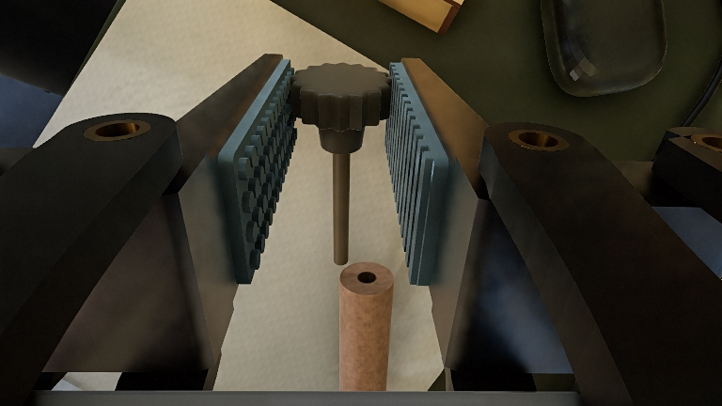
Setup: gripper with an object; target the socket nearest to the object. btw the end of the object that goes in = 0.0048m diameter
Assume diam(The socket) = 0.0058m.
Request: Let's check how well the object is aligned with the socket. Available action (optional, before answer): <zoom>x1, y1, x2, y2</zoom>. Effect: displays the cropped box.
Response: <zoom>260, 170, 410, 320</zoom>
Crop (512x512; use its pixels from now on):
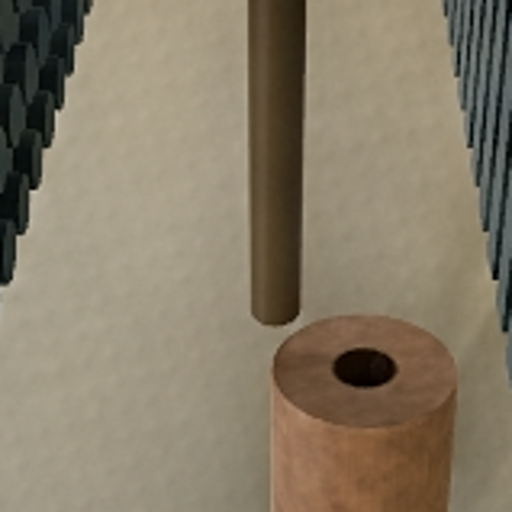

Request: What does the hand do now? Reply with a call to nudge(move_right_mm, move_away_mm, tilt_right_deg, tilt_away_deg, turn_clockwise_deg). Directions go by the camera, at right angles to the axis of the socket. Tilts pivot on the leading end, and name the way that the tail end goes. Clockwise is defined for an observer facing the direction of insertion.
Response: nudge(8.5, -2.1, -1, 9, 0)
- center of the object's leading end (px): (275, 311)
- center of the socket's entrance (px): (364, 367)
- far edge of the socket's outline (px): (363, 348)
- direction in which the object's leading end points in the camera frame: [-0.03, 0.81, 0.59]
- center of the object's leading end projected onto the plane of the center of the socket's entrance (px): (275, 352)
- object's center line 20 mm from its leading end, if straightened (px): (275, 123)
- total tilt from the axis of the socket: 8.7 degrees
